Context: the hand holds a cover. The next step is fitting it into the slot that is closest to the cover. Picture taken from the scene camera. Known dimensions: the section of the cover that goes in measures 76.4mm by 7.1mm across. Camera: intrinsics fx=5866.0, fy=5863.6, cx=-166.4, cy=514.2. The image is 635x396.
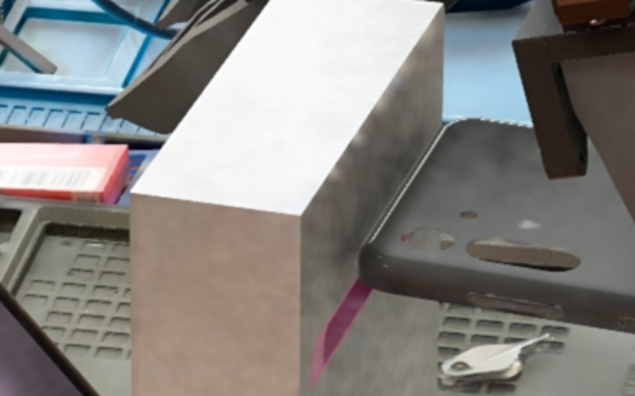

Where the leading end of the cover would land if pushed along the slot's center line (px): (385, 194)
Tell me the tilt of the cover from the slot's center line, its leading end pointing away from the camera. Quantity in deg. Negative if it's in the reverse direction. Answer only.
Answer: -1
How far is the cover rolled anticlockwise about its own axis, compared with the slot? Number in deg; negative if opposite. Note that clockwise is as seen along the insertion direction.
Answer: 0
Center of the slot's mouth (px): (375, 268)
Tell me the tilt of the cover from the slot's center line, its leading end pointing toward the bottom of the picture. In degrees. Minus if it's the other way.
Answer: -1
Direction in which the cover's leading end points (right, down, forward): [-0.93, -0.17, 0.31]
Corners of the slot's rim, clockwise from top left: (424, 174), (423, 208), (323, 366), (324, 331)
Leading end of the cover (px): (396, 195)
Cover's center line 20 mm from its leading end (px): (486, 210)
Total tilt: 2 degrees
